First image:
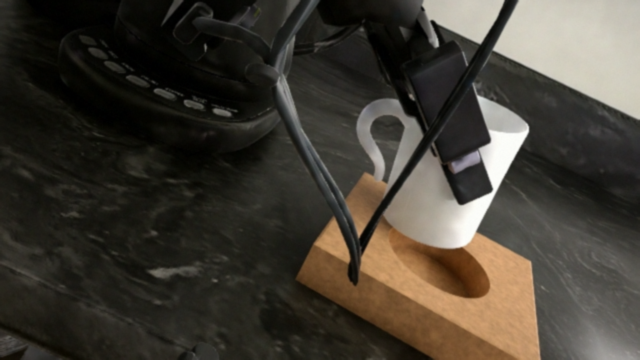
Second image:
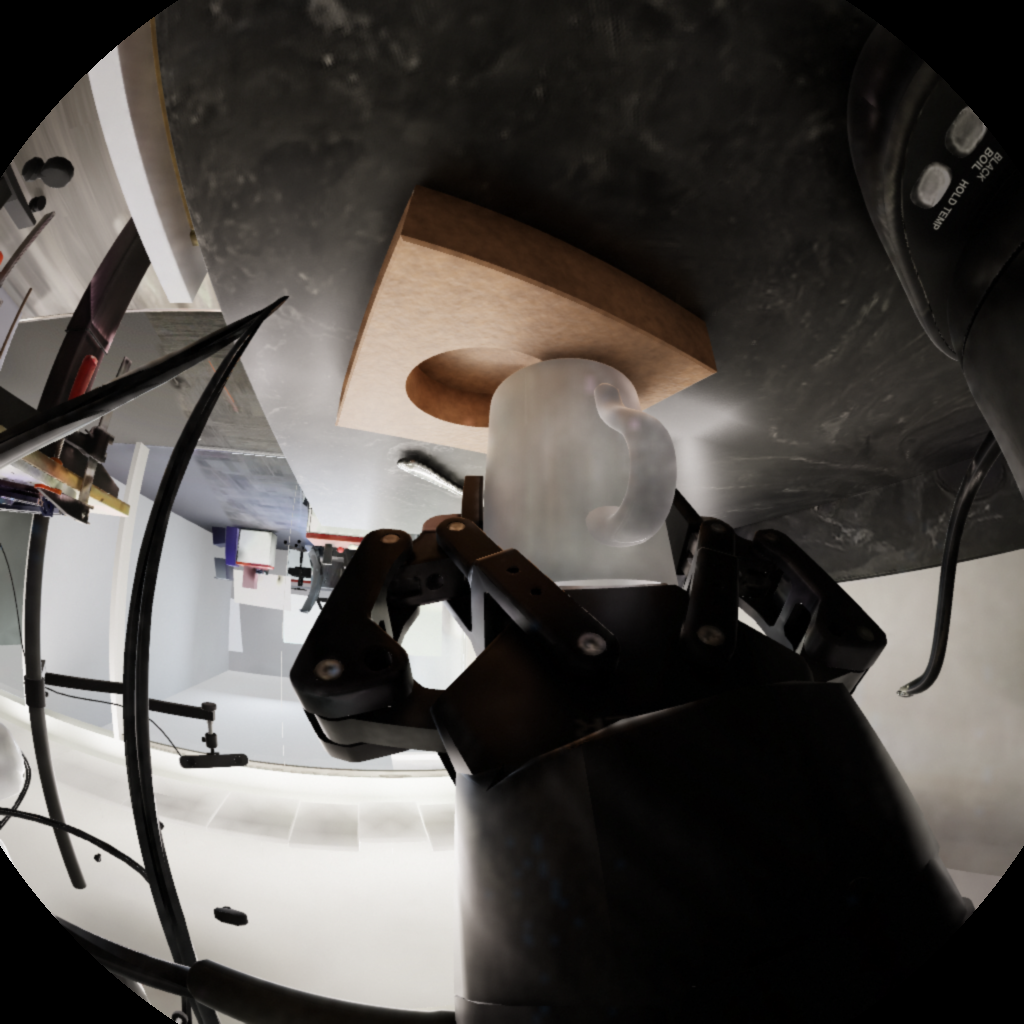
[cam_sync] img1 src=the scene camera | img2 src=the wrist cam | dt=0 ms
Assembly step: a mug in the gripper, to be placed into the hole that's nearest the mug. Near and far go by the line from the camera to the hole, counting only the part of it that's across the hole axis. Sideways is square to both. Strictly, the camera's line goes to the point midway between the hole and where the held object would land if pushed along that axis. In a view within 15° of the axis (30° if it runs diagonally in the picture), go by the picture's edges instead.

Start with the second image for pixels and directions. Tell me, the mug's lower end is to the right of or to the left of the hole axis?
right
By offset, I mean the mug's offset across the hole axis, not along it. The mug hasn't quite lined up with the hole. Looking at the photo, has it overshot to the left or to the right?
It has overshot to the right.
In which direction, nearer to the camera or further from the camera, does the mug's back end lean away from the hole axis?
nearer
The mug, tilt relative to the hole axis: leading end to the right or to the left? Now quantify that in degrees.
left, 2°
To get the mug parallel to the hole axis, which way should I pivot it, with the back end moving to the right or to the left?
left
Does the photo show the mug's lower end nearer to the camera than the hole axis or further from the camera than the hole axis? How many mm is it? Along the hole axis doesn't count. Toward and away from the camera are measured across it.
further, 1.0 mm
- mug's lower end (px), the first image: [425, 221]
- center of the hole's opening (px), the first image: [439, 258]
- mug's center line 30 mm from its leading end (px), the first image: [440, 183]
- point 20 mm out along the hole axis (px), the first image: [454, 233]
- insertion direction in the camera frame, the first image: [-0.39, 0.82, 0.42]
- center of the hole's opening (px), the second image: [486, 394]
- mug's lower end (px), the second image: [564, 404]
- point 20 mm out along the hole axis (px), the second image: [484, 435]
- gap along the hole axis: 4.5 mm
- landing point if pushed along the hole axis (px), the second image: [563, 395]
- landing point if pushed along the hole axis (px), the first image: [422, 227]
